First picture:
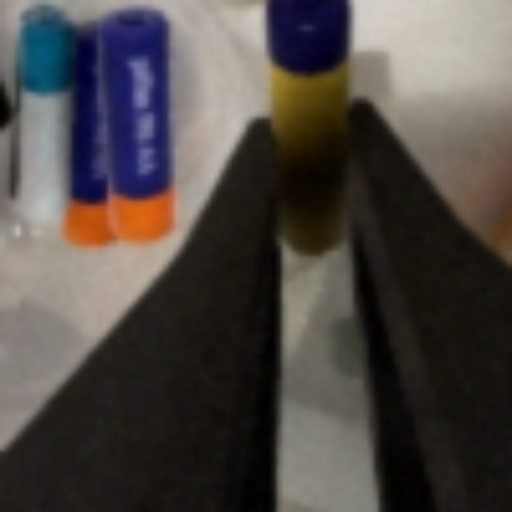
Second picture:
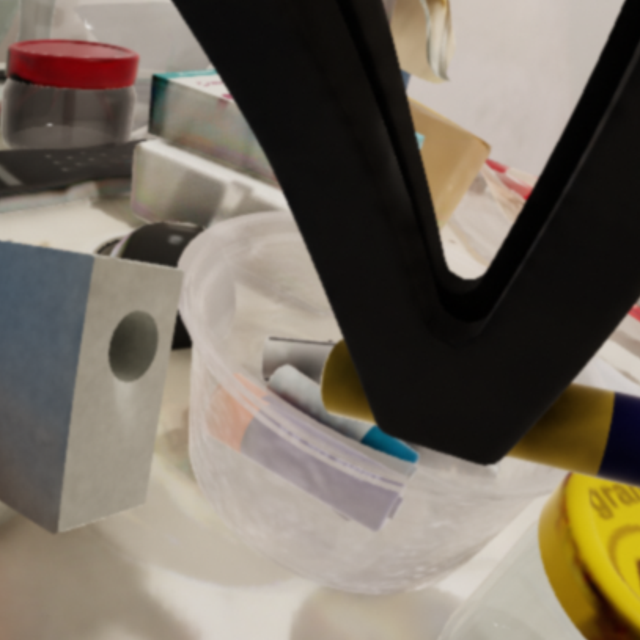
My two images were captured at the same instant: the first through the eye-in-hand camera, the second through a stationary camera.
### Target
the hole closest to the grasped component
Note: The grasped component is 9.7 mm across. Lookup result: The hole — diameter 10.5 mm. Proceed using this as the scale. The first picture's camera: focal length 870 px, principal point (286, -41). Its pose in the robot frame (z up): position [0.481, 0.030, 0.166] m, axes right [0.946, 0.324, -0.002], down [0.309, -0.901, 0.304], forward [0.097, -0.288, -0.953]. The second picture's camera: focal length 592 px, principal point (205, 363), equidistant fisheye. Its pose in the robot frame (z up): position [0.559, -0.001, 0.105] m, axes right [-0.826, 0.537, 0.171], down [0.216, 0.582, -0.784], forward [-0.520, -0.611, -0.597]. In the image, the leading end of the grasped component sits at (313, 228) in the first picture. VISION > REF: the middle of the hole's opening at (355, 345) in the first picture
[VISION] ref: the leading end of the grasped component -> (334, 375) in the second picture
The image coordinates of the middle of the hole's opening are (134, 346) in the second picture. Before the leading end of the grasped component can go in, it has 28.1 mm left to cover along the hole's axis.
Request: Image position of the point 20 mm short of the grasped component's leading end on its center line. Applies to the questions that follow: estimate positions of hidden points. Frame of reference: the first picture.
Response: (311, 129)
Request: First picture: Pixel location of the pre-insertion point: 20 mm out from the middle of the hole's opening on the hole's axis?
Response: (357, 263)
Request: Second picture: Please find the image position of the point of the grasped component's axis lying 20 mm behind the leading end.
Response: (489, 408)
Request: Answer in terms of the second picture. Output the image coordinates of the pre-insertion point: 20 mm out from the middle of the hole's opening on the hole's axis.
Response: (254, 381)
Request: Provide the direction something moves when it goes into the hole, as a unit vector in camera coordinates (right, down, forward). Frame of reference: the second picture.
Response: [-0.81, -0.23, 0.53]
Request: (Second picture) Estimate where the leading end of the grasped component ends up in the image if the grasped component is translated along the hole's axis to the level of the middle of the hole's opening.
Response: (161, 329)
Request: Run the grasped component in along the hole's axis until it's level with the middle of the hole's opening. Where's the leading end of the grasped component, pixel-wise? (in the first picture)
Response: (316, 347)
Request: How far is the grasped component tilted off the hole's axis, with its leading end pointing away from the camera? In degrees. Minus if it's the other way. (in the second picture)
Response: 2
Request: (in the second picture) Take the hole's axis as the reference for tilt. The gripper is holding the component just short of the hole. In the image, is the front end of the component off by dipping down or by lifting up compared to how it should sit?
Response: down
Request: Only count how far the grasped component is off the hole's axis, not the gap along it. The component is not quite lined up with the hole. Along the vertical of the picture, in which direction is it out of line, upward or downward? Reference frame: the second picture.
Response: Upward
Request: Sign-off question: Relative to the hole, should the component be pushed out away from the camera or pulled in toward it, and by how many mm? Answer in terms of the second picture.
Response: In toward the camera, 5.0 mm
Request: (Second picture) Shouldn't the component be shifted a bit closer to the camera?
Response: Yes
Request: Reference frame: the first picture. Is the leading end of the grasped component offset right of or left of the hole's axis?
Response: left
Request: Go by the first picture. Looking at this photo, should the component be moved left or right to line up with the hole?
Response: It should be moved right.
